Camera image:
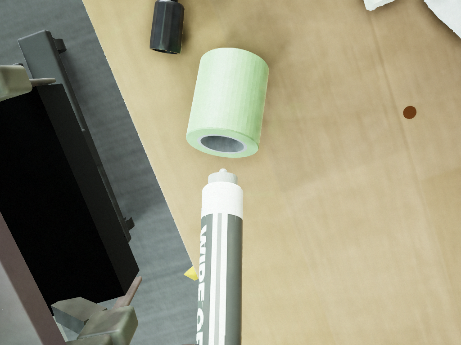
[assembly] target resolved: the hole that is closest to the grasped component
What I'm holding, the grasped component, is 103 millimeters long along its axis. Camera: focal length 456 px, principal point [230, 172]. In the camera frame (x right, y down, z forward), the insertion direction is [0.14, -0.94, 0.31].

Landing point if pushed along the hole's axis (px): [227, 140]
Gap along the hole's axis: 14 mm
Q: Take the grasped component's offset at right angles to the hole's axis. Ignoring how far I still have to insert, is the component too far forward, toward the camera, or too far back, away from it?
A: It's too far forward.
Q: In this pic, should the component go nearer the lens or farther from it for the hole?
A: Farther
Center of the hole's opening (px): [222, 144]
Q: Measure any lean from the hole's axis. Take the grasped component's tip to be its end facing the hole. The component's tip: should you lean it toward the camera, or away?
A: toward
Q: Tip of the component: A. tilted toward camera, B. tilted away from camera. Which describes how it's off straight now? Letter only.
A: B
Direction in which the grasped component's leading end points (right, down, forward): [0.02, -0.92, 0.40]
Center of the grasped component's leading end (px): [223, 168]
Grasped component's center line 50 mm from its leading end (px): [220, 282]
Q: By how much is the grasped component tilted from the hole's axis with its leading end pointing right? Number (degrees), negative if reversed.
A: -6.7
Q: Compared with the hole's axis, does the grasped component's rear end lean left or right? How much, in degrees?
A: Right, 6.7°
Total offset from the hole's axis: 6 mm
